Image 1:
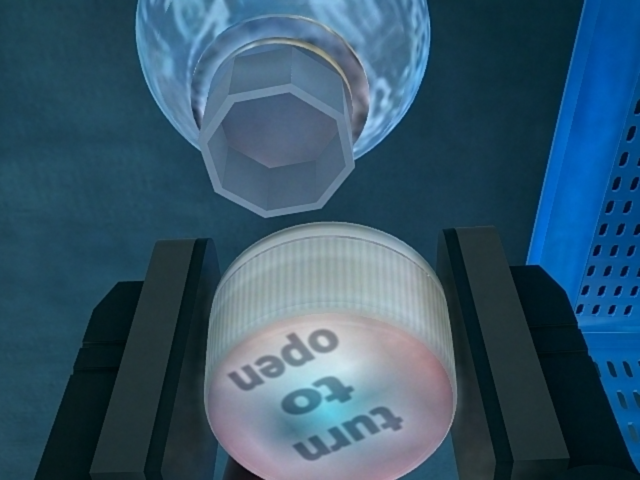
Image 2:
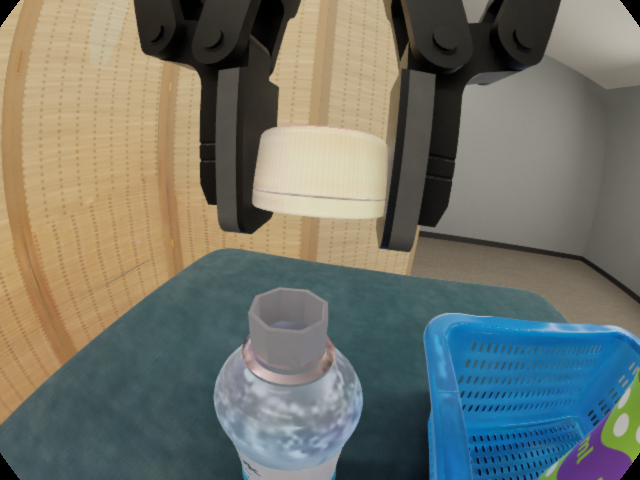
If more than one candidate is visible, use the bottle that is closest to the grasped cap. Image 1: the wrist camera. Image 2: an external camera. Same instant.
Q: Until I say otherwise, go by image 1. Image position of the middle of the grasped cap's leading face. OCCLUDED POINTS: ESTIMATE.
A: [329, 321]

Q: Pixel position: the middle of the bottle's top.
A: [277, 154]

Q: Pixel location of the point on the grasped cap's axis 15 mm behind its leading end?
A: [330, 401]

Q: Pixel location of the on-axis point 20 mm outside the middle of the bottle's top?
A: [272, 228]

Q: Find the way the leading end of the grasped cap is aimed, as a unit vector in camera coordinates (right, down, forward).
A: [0.01, -0.53, 0.85]

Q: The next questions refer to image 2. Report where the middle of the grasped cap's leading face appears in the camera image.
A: [318, 207]

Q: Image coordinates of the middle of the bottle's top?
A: [289, 307]

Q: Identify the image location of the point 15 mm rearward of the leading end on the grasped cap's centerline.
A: [323, 143]

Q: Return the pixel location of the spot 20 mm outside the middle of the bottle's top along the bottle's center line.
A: [291, 247]

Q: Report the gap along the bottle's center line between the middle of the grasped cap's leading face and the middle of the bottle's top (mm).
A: 33.4 mm

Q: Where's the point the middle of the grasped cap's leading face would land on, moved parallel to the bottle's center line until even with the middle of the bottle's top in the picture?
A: [309, 322]

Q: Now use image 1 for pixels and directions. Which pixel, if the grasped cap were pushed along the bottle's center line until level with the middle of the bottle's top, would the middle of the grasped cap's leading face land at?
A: [325, 181]

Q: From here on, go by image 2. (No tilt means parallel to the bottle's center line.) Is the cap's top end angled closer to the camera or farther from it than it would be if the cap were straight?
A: It's angled farther from the camera.

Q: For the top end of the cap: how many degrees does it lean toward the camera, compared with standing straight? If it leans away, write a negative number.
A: -6°

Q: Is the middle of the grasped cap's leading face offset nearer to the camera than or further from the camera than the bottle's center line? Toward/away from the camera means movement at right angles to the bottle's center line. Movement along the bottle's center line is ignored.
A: Nearer

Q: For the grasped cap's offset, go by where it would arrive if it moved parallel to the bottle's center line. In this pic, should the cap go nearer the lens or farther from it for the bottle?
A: Farther

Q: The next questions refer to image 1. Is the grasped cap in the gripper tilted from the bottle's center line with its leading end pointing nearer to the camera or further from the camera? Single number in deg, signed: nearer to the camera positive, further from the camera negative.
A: -6

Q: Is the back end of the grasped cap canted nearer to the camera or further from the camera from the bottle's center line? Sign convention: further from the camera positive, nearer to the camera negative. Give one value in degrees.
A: -6
